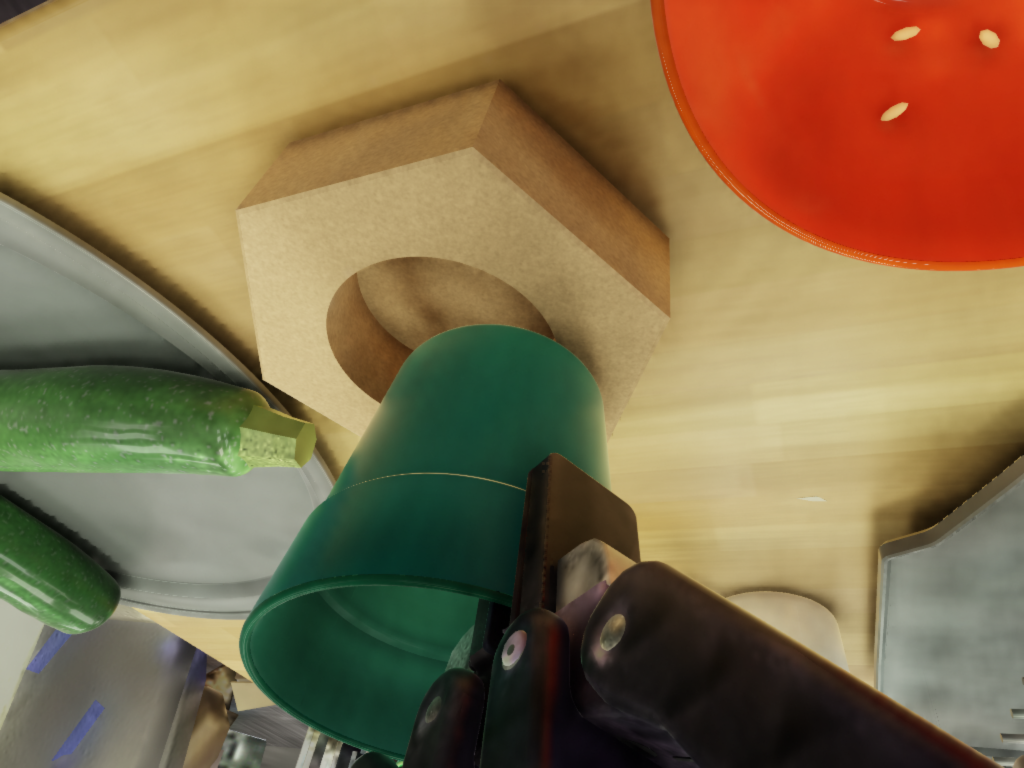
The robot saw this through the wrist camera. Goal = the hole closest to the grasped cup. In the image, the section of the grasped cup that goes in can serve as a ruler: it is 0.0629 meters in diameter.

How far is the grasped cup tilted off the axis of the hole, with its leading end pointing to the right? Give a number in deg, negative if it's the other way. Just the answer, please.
0
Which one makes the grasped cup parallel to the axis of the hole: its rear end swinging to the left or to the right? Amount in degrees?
0 degrees
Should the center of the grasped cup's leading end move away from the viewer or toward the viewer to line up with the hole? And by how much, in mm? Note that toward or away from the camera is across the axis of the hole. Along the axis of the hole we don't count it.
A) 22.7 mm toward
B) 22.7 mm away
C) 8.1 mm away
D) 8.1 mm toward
D
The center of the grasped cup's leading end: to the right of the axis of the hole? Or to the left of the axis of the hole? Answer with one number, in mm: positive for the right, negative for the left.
+19.2
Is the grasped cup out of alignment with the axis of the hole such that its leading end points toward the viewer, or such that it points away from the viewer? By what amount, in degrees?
away, 7 degrees
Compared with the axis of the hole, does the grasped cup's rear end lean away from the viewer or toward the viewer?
toward
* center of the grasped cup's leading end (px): [499, 404]
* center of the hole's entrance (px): [441, 354]
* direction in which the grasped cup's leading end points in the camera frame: [0.12, -0.64, 0.76]
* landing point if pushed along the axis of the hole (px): [502, 390]
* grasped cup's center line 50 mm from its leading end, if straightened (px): [462, 565]
